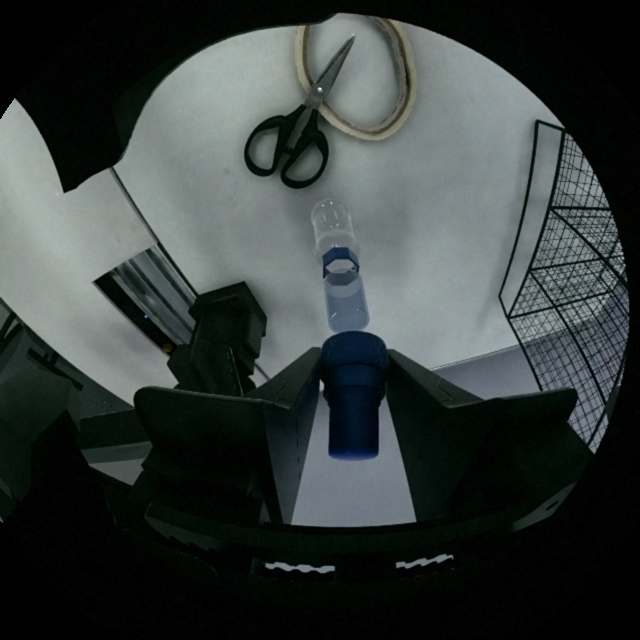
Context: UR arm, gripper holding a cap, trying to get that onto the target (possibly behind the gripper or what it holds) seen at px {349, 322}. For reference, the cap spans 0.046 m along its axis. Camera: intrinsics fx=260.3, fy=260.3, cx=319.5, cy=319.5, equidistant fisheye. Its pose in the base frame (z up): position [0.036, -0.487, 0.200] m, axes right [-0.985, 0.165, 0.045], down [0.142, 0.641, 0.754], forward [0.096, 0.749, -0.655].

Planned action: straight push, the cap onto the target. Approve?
No. Tilt the cap's tail end 6° to the right, pivoting on its leading end. Shift the cap 4 mm away from the viewer. Then push it straight on.
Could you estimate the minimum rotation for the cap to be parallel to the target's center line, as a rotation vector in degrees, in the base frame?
[0, -6, 0]
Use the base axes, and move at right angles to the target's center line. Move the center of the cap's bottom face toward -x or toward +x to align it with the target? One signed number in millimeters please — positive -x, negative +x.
0
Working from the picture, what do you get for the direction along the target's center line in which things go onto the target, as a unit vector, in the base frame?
[0.00, 0.00, -1.00]
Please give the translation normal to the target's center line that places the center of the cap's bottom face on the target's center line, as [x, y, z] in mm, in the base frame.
[0.2, 4.4, 0.0]
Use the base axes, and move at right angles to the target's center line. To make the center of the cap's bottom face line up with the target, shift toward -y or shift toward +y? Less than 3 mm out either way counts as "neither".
+y
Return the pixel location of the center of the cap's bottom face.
[353, 350]
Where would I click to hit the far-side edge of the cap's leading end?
[356, 366]
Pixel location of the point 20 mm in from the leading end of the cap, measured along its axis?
[354, 393]
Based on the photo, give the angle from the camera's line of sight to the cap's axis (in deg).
56
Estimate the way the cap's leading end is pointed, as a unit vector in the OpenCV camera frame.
[0.07, -0.76, 0.65]
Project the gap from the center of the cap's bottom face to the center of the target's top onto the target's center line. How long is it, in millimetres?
19 mm
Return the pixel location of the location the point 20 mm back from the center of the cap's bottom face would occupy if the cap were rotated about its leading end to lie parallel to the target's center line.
[359, 392]
